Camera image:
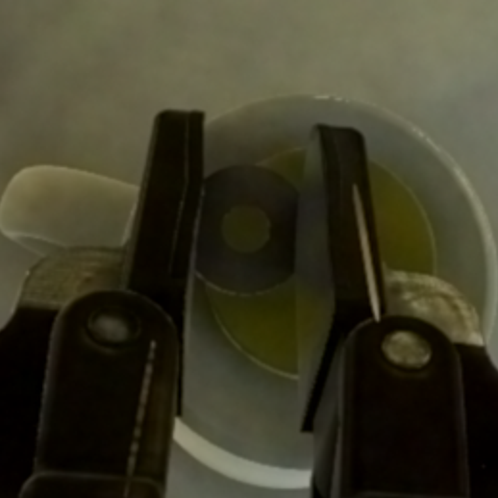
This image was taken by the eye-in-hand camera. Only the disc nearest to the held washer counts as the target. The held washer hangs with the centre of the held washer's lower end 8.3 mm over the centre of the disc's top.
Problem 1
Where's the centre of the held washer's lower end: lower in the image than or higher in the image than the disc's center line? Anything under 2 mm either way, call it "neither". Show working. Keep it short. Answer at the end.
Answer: Lower end at x=245, y=230, disc at x=320, y=259
Gap along the axis ≈ 8.3 mm
Pushed straight on, it lands at x=245, y=240
Its miss has a component of 20.7 px up in the image
Scale that way ≈ 6.42 px/mm
Offset = 20.7 / 6.42 = 3.2 mm
Final answer: higher

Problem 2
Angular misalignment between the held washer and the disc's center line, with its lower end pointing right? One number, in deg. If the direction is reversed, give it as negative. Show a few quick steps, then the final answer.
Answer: Lower end at x=245, y=230
10 mm back along its center line: x=250, y=219
If it were straight, that would be at x=244, y=217
The difference has a component of 5.9 px right
At about 7.33 px/mm, that's 5.9 / 7.33 = 0.8 mm
Its tail end leans asin(0.8 / 10) = 5° that way, so its lower end points left
Final answer: -5

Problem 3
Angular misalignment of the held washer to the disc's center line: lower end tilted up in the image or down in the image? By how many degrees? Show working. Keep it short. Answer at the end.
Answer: Lower end at x=245, y=230
10 mm back along its center line: x=250, y=219
If it were straight, that would be at x=244, y=217
The difference has a component of 2.5 px down in the image
At about 7.19 px/mm, that's 2.5 / 7.19 = 0.3 mm
Its tail end leans asin(0.3 / 10) = 2° that way, so its lower end points up in the image
Final answer: 2° up

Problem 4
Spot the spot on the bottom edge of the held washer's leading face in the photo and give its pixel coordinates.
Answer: x=246, y=295

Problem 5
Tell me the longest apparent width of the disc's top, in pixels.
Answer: 235

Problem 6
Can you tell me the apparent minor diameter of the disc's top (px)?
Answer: 231

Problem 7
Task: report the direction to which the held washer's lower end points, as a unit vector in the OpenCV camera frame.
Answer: [0.02, 0.21, 0.98]

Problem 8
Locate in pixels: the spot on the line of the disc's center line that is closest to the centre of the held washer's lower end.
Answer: x=324, y=250
